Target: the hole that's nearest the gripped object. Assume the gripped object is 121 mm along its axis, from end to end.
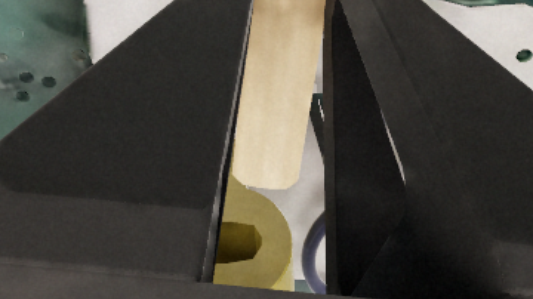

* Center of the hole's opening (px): (220,241)
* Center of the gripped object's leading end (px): (264,180)
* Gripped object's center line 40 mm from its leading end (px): (285,20)
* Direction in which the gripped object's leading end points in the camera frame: [-0.10, 0.92, 0.38]
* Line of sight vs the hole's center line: 36°
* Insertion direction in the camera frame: [0.07, 0.85, 0.53]
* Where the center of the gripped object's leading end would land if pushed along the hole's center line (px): (269,247)
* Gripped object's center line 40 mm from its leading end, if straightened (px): (253,37)

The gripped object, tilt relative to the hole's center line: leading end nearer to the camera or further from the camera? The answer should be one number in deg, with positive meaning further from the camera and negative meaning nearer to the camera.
-9

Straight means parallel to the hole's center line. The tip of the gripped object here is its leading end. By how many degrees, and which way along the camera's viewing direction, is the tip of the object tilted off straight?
9° toward the camera

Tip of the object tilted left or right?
Left
